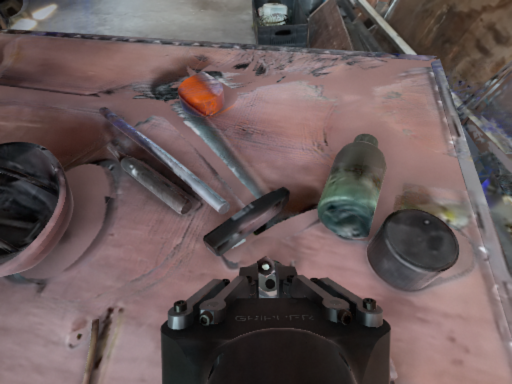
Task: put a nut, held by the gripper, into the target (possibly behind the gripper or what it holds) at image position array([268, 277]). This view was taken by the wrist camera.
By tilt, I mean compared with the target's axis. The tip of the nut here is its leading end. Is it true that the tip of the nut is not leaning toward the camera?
Yes

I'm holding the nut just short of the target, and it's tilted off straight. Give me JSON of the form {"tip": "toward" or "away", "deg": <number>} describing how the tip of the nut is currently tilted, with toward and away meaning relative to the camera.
{"tip": "away", "deg": 15}
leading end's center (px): [265, 267]

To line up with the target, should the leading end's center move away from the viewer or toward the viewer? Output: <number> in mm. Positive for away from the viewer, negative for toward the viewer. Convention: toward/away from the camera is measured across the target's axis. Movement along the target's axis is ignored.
4.1
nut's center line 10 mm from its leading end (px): [265, 265]
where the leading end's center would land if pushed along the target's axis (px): [264, 281]

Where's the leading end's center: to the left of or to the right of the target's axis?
left

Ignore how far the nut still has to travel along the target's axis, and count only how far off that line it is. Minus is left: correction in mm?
3.6 mm
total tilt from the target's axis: 15°
